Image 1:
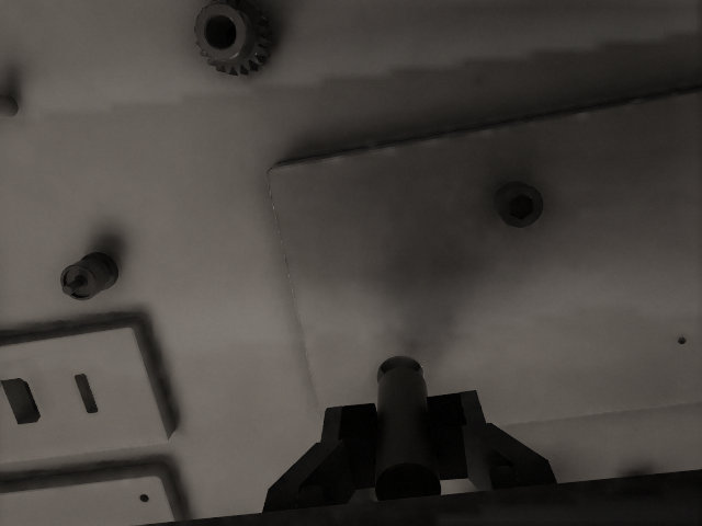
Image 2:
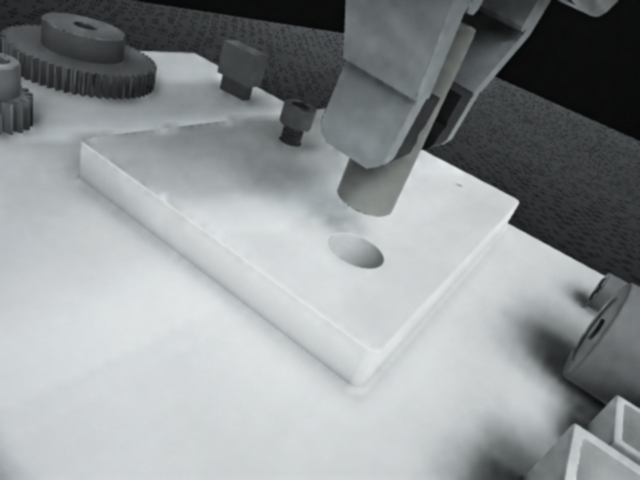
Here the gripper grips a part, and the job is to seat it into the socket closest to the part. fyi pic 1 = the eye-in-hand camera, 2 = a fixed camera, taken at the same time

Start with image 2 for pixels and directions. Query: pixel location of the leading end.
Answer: [364, 201]
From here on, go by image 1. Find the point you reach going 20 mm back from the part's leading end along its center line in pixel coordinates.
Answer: [404, 423]
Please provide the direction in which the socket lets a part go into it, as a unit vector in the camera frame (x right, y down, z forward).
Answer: [0.06, -0.29, 0.95]
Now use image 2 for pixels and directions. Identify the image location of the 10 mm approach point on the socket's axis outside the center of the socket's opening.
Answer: [368, 220]
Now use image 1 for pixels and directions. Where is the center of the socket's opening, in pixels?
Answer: [400, 377]
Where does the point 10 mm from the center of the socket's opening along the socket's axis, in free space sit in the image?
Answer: [401, 391]
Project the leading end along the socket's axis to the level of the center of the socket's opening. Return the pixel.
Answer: [401, 368]
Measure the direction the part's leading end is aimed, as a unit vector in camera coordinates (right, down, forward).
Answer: [0.06, -0.30, 0.95]
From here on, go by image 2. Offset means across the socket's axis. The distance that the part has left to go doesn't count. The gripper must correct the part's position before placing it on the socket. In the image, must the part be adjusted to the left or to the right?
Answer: To the right
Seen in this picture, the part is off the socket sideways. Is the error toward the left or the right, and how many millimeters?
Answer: Toward the left, 3.2 mm
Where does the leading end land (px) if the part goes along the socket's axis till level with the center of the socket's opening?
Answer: [347, 242]
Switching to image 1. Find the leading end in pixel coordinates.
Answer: [402, 388]
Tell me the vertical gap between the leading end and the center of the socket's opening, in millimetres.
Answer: 14.0
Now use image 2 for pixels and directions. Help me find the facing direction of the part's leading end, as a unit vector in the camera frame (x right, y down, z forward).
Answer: [-0.32, 0.81, 0.50]
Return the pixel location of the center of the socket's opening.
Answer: [356, 249]
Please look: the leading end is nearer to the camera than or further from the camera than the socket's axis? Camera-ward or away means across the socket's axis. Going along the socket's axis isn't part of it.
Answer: further
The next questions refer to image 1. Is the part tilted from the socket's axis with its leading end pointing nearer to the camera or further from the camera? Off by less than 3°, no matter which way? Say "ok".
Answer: ok
